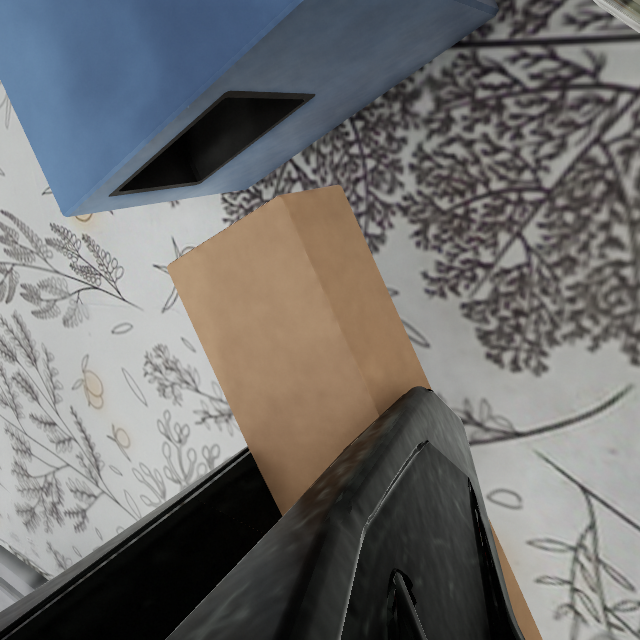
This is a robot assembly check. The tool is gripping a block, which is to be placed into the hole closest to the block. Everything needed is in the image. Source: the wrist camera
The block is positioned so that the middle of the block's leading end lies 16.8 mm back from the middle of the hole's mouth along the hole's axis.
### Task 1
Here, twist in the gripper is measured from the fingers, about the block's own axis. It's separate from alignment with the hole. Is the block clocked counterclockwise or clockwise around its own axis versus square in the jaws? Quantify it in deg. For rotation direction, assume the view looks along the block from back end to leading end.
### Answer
10° counterclockwise
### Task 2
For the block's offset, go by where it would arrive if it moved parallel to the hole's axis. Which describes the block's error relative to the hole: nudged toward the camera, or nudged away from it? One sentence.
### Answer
It's nudged toward the camera.
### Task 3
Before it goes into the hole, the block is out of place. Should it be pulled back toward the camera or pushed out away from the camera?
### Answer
Pushed out
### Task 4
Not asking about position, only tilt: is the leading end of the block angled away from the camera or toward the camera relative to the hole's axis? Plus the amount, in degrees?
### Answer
1° toward
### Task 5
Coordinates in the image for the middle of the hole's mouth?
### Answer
(210, 146)
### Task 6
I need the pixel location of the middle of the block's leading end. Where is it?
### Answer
(251, 224)
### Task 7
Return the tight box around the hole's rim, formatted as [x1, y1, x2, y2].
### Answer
[117, 97, 306, 192]
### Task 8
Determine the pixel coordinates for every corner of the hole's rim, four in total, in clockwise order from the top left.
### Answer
(117, 192), (225, 97), (306, 99), (200, 181)
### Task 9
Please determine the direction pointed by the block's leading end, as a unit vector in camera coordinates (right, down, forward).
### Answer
[-0.41, -0.91, -0.03]
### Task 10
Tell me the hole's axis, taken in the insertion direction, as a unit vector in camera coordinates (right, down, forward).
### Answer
[-0.41, -0.91, -0.02]
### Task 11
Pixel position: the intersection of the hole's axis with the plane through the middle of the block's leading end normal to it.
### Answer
(252, 238)
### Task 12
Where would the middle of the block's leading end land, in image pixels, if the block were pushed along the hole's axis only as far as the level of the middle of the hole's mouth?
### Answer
(203, 120)
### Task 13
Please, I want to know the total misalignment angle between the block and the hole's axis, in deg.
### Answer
1
